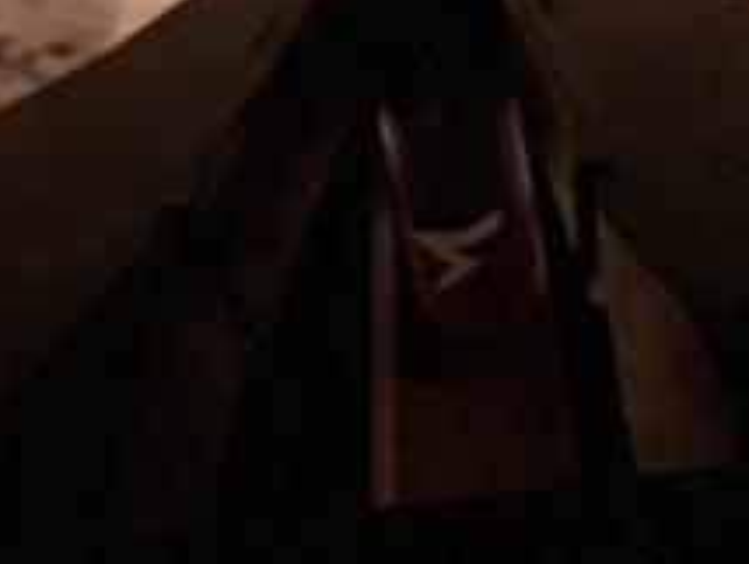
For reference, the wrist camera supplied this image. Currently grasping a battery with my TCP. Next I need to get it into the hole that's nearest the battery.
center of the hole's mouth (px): [442, 316]
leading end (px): [481, 288]
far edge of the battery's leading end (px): [470, 235]
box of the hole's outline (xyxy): [370, 252, 516, 384]
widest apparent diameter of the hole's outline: 149 px
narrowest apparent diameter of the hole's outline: 129 px
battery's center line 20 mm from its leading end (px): [458, 145]
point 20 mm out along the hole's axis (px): [409, 173]
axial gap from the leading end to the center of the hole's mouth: 0.1 mm
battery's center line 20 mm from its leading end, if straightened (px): [452, 143]
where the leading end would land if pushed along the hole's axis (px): [482, 288]
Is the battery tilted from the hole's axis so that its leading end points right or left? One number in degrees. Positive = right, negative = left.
-1
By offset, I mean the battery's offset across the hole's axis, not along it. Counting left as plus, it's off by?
-3.6 mm
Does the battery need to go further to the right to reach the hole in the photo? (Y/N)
N
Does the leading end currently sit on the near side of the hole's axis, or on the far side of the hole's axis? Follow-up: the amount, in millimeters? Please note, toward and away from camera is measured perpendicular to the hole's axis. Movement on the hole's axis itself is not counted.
far side, 1.6 mm
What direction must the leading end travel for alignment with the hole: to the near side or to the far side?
near side
